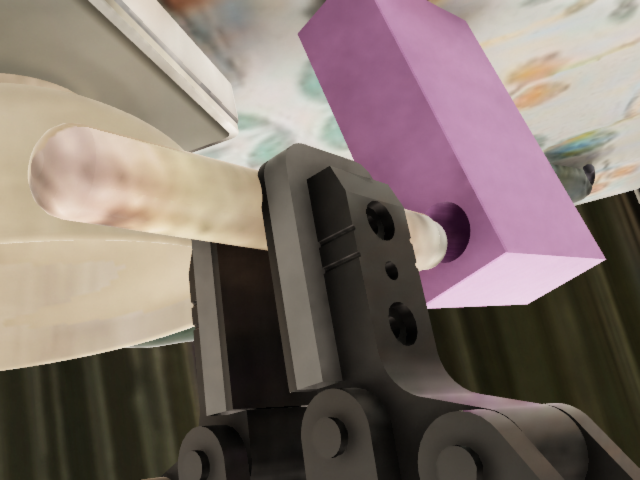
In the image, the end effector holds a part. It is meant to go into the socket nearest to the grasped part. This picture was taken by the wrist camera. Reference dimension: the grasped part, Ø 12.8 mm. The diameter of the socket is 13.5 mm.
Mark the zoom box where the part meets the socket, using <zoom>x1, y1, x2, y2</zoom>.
<zoom>360, 170, 510, 320</zoom>
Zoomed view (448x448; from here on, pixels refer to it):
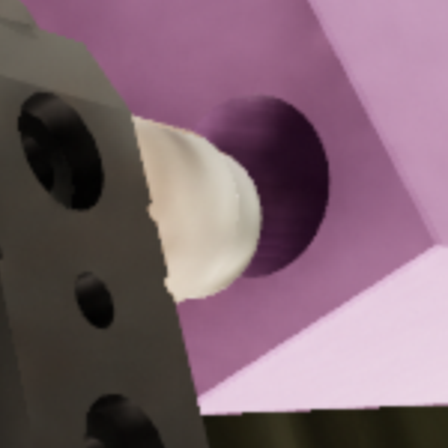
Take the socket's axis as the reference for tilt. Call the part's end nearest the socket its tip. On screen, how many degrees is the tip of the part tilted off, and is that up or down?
4°, down
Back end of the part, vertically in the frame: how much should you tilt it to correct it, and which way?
4°, down
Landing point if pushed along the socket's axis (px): (222, 226)
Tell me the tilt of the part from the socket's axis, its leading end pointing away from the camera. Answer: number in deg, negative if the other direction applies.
0
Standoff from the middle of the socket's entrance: 2.2 mm
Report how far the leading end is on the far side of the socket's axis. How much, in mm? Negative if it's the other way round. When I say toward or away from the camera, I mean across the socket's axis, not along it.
2.1
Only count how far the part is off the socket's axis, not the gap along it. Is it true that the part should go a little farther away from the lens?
No
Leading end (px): (205, 225)
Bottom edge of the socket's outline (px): (241, 278)
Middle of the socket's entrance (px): (249, 185)
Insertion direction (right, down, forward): [0.70, 0.05, 0.71]
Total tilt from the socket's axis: 4°
